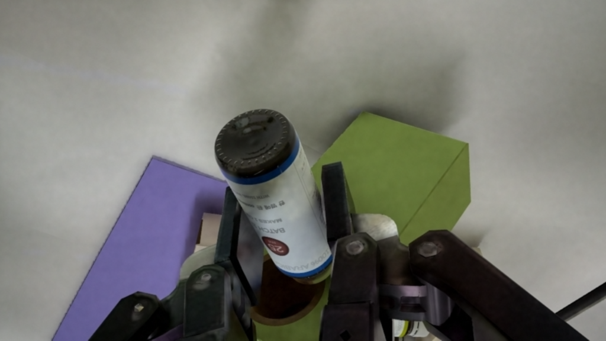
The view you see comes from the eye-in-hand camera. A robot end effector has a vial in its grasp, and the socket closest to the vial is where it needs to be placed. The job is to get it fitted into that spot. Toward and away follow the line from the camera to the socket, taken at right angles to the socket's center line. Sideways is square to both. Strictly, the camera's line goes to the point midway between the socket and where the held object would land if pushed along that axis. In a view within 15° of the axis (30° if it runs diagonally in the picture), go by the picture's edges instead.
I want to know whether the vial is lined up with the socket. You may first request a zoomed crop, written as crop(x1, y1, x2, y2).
crop(200, 11, 530, 341)
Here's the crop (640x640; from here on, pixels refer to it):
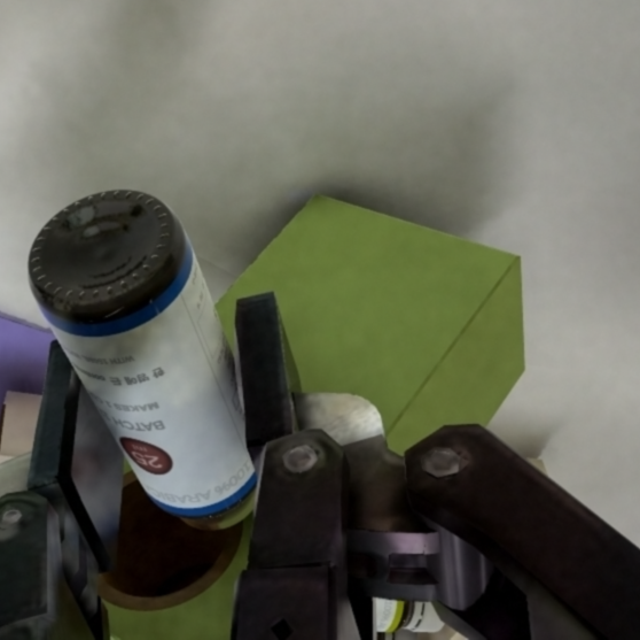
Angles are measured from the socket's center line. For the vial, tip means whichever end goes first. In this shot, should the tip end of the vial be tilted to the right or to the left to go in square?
It should be tilted to the left.
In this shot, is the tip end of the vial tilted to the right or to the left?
It's tilted to the right.
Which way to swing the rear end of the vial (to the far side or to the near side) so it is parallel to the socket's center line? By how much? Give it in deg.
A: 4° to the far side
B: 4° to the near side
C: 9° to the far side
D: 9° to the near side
A
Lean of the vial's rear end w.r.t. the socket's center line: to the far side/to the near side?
Near side
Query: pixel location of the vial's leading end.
(216, 487)
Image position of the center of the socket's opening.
(158, 531)
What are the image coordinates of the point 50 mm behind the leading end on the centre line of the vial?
(140, 328)
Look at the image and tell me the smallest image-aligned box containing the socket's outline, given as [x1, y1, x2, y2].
[90, 471, 228, 597]
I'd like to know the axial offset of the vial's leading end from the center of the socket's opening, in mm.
9 mm
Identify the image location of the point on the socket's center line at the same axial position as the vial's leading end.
(147, 507)
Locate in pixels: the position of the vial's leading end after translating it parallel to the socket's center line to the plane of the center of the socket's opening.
(226, 511)
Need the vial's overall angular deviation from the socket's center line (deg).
4°
